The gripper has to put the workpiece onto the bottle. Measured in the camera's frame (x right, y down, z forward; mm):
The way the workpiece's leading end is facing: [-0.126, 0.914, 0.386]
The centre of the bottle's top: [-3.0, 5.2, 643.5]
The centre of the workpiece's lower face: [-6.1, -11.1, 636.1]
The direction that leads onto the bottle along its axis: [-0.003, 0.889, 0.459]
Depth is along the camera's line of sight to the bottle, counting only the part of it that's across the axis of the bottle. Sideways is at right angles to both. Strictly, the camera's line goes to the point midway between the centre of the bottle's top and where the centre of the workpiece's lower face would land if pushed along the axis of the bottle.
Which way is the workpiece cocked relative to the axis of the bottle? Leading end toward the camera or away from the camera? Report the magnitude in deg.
toward, 4 degrees

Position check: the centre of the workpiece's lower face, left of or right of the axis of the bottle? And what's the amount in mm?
left, 3 mm

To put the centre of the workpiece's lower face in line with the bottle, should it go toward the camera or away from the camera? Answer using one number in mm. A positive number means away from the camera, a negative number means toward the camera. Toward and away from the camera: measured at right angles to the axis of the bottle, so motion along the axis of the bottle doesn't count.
-1

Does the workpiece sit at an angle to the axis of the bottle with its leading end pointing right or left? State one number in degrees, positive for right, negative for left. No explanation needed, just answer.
-7
